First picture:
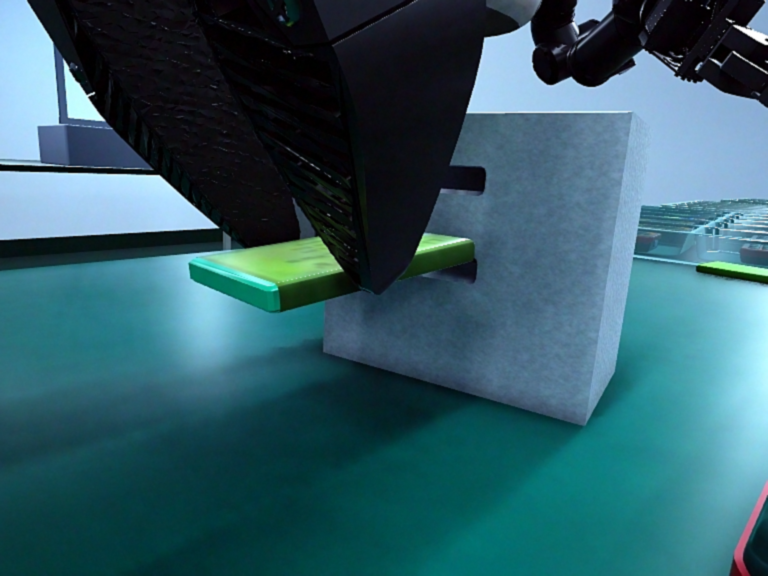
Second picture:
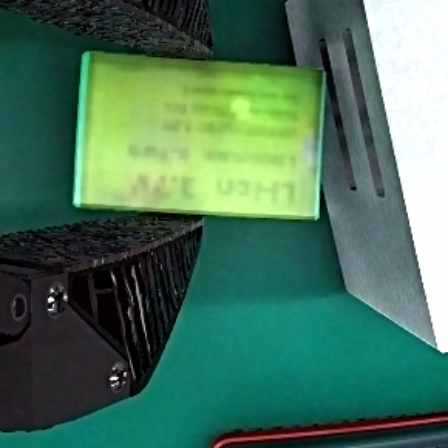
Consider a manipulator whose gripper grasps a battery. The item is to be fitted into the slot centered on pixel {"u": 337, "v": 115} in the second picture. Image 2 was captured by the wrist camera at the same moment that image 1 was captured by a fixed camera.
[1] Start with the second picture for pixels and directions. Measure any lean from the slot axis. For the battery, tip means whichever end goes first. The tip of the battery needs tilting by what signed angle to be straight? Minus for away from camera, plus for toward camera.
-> -5°

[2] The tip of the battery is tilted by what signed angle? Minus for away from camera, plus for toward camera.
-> +5°

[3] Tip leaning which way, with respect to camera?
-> Toward the camera.

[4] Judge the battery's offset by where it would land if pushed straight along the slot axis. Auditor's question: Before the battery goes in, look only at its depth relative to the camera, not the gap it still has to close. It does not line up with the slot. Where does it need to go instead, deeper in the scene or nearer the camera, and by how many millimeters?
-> Deeper in the scene, 6.7 mm

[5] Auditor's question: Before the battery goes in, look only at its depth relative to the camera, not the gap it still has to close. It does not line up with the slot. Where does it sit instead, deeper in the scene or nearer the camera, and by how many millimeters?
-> Nearer the camera, 6.7 mm

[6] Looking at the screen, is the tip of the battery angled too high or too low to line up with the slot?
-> Too low

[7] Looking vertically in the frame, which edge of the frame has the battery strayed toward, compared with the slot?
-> The bottom edge

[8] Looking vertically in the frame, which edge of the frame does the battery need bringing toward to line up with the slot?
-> The top edge
